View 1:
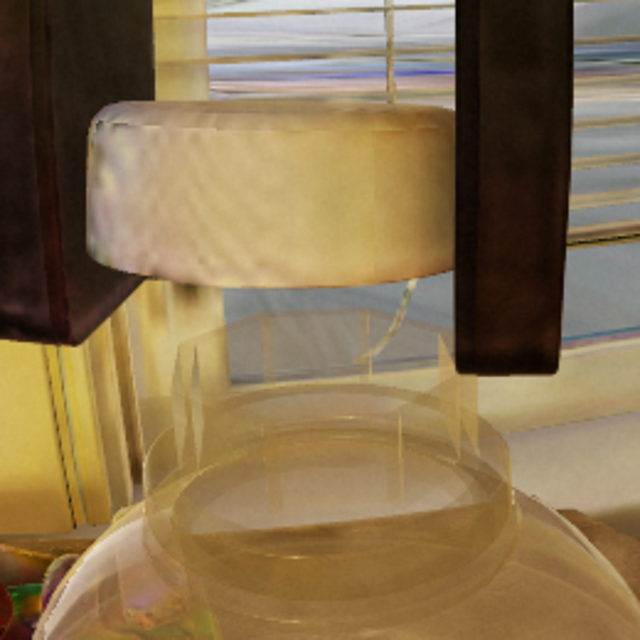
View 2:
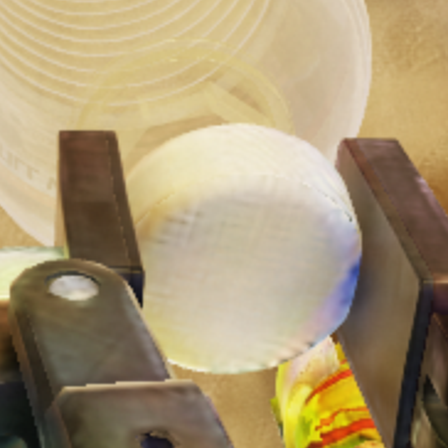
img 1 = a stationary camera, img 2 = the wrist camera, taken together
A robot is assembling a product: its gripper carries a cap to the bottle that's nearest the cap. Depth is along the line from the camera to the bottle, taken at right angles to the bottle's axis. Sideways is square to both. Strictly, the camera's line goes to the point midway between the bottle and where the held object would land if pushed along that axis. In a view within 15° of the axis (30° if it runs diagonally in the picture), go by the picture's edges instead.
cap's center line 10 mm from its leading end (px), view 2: (238, 279)
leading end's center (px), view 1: (281, 252)
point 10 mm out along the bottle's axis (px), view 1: (316, 235)

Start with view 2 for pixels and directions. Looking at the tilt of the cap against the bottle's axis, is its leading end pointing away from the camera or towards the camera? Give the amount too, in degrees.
towards, 7 deg
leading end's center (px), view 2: (226, 228)
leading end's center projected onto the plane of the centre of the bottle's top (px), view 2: (215, 198)
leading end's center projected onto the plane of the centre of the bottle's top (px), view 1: (287, 353)

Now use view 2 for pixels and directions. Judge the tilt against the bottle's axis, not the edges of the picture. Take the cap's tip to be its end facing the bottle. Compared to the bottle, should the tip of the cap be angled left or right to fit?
Left.

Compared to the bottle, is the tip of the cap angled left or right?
Right.
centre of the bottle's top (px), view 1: (322, 360)
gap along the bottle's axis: 8.3 mm

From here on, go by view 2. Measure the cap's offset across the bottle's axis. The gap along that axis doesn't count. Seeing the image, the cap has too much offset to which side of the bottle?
The right
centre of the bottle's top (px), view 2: (193, 191)

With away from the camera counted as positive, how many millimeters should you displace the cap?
-1.9 mm

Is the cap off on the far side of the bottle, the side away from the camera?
Yes
